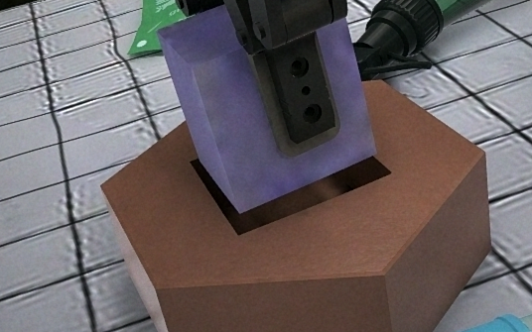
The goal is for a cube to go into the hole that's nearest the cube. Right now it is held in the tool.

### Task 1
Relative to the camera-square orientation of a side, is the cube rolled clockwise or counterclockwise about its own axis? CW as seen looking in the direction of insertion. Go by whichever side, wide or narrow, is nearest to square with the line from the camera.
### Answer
Counterclockwise
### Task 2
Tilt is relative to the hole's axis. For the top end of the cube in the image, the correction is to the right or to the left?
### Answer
right
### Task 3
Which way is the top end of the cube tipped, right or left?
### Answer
It's tipped left.
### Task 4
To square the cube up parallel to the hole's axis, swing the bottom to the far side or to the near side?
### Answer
Far side
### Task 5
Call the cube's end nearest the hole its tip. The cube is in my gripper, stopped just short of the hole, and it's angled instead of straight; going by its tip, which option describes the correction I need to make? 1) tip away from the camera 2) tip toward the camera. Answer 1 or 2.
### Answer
1
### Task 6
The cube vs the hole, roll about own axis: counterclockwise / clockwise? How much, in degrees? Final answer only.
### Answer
0 degrees
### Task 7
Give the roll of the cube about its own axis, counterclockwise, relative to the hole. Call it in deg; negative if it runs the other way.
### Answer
0
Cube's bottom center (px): (282, 158)
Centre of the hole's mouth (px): (283, 168)
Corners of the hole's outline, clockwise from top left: (184, 163), (320, 111), (393, 173), (239, 236)
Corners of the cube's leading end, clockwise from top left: (195, 162), (316, 110), (377, 153), (240, 214)
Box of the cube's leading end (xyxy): [195, 110, 377, 214]
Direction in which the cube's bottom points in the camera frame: [0.26, 0.87, 0.41]
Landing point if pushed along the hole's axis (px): (283, 167)
